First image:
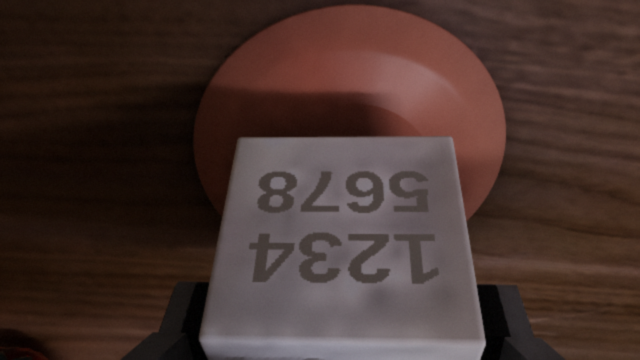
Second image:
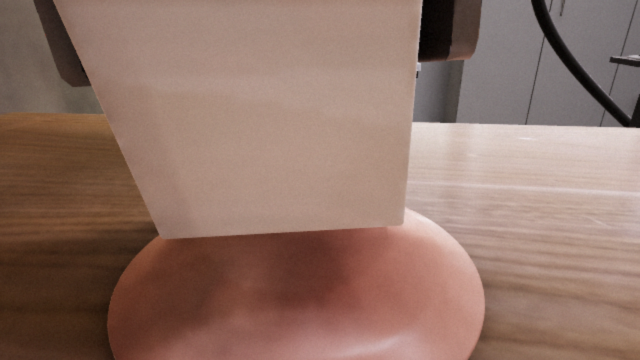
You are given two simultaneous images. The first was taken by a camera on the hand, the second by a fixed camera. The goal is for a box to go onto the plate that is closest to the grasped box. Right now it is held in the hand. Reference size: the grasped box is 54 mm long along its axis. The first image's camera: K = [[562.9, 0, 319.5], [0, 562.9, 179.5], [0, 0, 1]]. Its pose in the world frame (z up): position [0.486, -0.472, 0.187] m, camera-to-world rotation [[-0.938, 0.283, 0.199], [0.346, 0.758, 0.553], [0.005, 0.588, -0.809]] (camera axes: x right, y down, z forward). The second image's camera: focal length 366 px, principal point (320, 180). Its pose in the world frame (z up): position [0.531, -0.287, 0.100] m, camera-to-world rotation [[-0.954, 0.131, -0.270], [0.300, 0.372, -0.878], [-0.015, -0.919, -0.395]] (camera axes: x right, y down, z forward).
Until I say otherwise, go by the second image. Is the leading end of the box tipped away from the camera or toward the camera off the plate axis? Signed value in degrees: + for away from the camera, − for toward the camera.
+12

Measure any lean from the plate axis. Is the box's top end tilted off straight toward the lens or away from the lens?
Toward the lens, 12 degrees.

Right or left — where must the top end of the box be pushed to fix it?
It must be pushed to the right.

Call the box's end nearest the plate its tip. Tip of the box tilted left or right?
Right

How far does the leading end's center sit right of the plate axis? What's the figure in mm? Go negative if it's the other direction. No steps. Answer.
-2

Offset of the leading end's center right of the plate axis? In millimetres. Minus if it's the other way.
-2

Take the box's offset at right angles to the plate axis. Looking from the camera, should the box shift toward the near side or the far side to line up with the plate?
Near side

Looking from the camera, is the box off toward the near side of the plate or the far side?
Far side
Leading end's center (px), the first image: (345, 202)
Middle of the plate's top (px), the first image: (350, 175)
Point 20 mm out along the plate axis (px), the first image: (354, 217)
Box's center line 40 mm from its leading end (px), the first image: (343, 337)
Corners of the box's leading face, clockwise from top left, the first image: (237, 135), (453, 134), (431, 256), (263, 255)
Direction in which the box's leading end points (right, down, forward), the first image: [0.04, -0.75, 0.66]
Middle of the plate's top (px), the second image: (298, 232)
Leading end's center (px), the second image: (288, 166)
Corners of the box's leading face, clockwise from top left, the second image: (215, 127), (373, 116), (404, 227), (160, 241)
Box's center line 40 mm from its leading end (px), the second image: (265, 6)
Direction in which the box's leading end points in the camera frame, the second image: [0.07, 0.81, 0.58]
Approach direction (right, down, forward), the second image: [0.01, 0.92, 0.39]
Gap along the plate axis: 18 mm
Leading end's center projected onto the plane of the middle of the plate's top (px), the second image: (291, 225)
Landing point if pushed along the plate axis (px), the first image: (342, 165)

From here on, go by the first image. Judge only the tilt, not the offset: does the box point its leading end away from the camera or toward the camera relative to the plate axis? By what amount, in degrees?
Toward, 12°

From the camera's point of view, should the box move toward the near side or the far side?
Toward the far side.

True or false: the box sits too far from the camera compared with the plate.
False
